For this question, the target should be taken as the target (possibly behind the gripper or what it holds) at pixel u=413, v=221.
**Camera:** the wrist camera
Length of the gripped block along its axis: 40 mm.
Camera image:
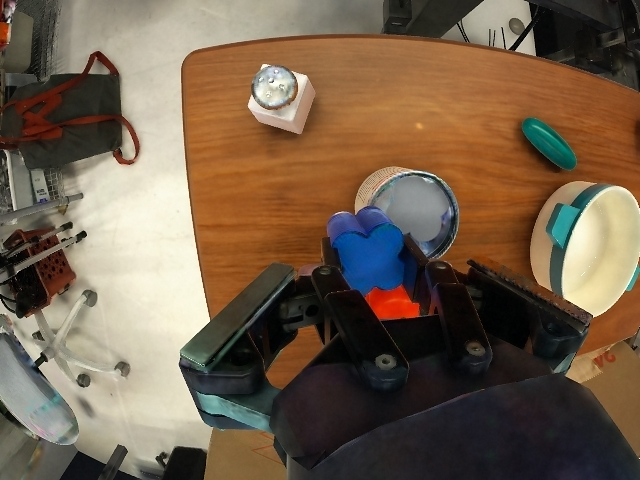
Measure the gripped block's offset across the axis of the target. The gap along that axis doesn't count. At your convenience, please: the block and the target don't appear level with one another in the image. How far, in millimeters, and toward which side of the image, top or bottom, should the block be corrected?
Toward the top, 10 mm

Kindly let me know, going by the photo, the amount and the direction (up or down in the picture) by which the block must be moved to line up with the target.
Up, 10 mm

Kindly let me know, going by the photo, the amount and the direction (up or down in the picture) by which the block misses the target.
Down, 10 mm

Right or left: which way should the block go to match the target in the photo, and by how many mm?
Right, 36 mm

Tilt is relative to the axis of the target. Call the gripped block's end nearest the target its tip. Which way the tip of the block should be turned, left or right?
It should be turned to the right.

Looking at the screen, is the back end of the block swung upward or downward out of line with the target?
downward

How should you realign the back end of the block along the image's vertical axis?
Tilt it up

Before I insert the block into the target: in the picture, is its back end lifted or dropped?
Dropped
